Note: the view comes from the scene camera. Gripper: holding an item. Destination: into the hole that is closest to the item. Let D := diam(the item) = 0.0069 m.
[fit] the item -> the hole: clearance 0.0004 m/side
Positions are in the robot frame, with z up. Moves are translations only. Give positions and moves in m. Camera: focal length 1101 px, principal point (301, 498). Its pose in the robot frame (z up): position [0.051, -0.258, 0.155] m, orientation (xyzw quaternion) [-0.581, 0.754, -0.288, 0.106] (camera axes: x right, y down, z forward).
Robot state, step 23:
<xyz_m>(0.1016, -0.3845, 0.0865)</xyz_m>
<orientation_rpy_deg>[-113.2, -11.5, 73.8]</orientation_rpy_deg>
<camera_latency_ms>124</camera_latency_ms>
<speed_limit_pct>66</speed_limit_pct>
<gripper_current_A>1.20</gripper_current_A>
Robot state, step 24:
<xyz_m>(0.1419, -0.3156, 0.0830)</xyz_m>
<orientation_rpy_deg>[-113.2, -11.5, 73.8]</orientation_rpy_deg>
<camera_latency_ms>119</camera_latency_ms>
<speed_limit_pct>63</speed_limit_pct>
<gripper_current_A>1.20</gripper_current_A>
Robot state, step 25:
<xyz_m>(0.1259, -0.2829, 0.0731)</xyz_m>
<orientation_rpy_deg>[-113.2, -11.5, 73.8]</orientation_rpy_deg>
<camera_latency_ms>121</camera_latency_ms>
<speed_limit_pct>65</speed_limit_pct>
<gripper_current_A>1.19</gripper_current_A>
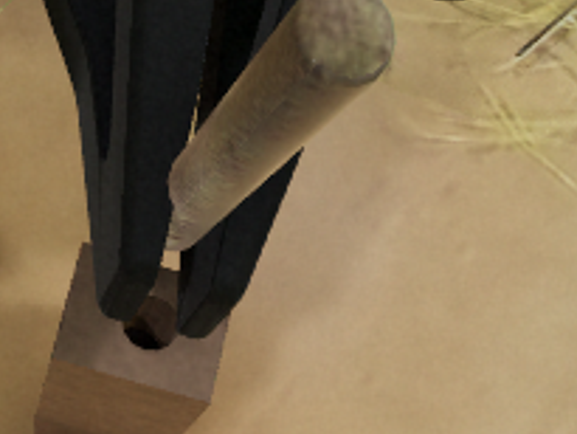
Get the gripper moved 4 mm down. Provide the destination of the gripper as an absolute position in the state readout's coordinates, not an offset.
(0.1259, -0.2829, 0.0691)
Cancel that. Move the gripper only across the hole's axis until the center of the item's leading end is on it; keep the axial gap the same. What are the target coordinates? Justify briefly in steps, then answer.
Now at (0.1259, -0.2829, 0.0731)
Move by (-0.0025, -0.0019, -0.0012)
x: 0.1259 - 0.0025 = 0.1234
y: -0.2829 - 0.0019 = -0.2848
z: 0.0731 - 0.0012 = 0.0719
Answer: (0.1234, -0.2848, 0.0719)
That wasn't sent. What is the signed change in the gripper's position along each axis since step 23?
(0.0243, 0.1016, -0.0134)
